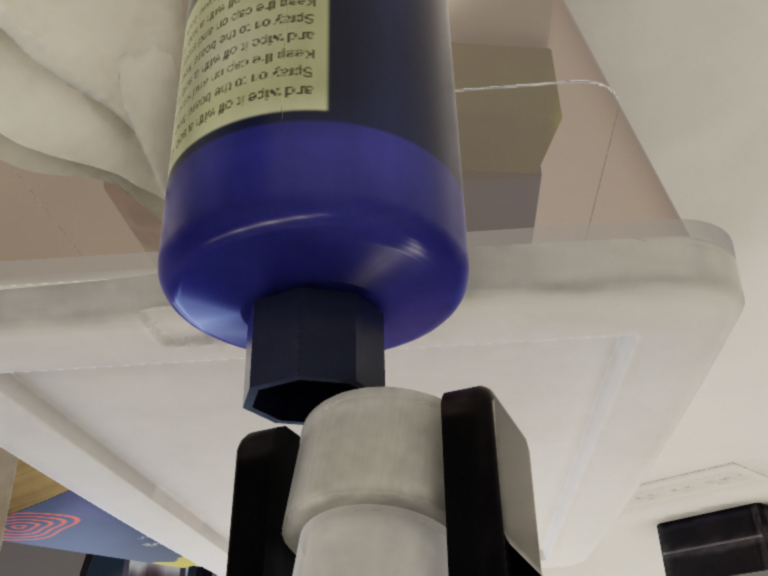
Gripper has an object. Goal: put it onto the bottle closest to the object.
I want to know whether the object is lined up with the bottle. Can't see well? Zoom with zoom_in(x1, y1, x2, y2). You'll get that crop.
zoom_in(230, 116, 690, 576)
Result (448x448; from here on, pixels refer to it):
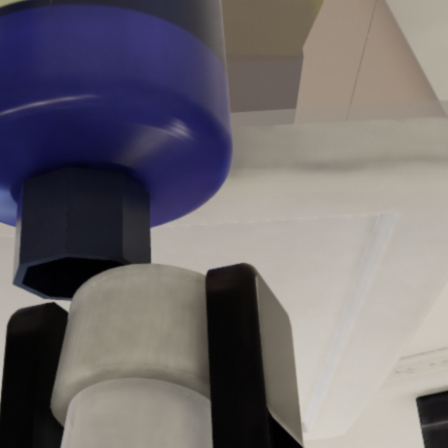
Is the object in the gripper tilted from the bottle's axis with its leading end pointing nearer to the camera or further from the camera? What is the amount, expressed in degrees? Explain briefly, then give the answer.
If it were straight, the object would be seen about 72° from end-on
It's seen about 54° from end-on
Its back end leans 72 - 54 = 18° nearer to the camera, so its leading end points further from the camera
So: 18° further
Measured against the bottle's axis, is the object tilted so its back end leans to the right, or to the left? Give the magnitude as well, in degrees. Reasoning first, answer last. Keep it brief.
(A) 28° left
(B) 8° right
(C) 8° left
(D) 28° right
Leading end at [158, 322]
10 mm back along its center line: [152, 378]
If it were straight, that would be at [160, 387]
The difference has a component of 9.3 px to the left
At about 6.82 px/mm, that's 9.3 / 6.82 = 1.4 mm
Its back end leans asin(1.4 / 10) = 8° that way, so its leading end points to the right
So: C
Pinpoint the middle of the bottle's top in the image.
[81, 279]
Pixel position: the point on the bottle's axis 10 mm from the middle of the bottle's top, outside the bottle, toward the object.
[80, 342]
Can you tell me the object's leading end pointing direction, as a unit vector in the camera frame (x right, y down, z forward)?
[0.10, -0.67, 0.73]
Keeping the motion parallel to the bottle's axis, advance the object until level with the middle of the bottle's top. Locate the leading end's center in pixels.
[157, 278]
